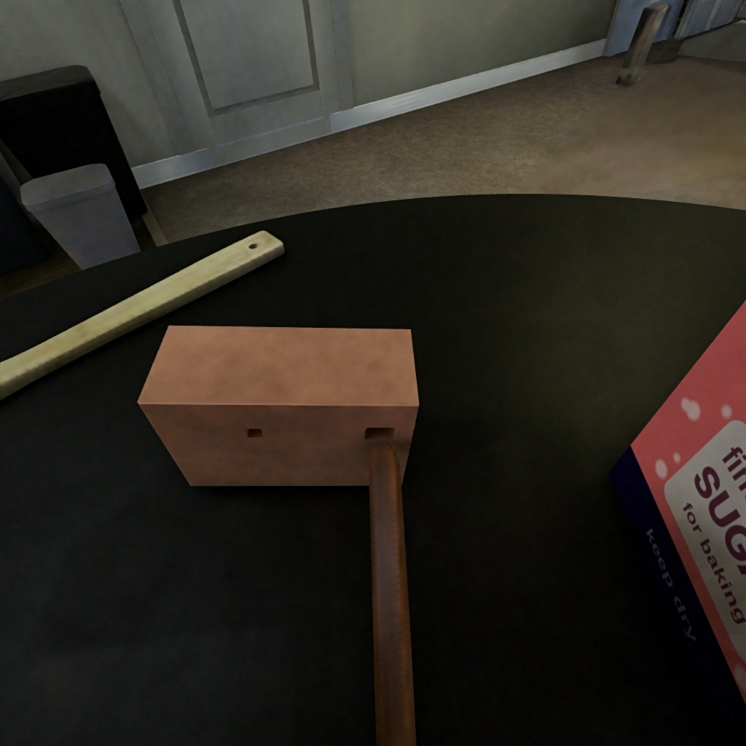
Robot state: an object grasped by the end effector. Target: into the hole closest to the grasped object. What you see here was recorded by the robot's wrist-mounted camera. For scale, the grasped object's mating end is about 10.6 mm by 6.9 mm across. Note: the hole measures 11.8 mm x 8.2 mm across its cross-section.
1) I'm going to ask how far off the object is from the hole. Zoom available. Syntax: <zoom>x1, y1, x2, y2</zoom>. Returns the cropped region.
<zoom>300, 370, 450, 520</zoom>
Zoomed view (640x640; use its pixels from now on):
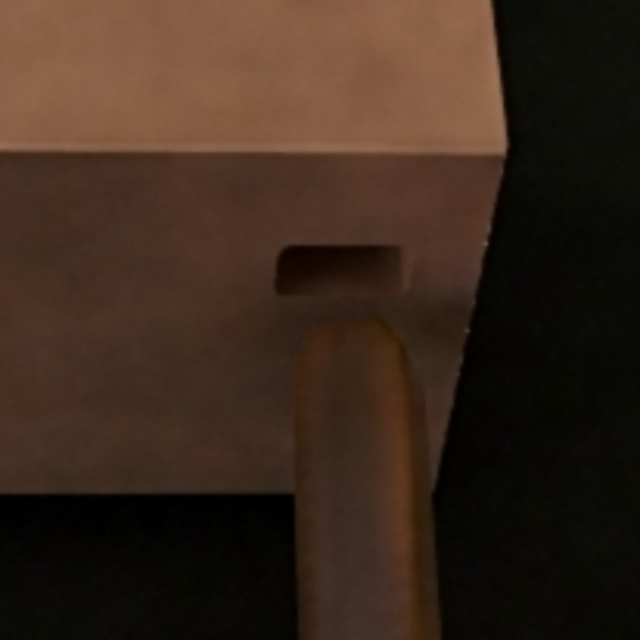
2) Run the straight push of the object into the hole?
Not yet. Tilt the object's rear end 5° to the near side, pivoting on its leading end. Twist it 23° clockwise, as seen from its rear end. Move the object 0.8 mm left and 3.7 mm to the near side. Then slide it straight in.
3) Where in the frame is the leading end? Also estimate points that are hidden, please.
(355, 331)
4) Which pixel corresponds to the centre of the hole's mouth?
(344, 271)
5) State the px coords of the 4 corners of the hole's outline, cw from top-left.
(276, 244), (417, 245), (409, 296), (273, 296)
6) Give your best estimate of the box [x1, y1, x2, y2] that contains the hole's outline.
[273, 244, 417, 296]
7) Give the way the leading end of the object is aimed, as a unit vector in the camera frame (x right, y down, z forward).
[-0.03, -0.82, 0.57]
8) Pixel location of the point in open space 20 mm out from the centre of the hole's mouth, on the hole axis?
(352, 490)
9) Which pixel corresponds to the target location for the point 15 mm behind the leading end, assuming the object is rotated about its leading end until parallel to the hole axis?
(363, 495)
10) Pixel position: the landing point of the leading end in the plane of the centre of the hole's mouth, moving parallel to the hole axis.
(354, 293)
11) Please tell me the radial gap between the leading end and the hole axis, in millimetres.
3.8 mm
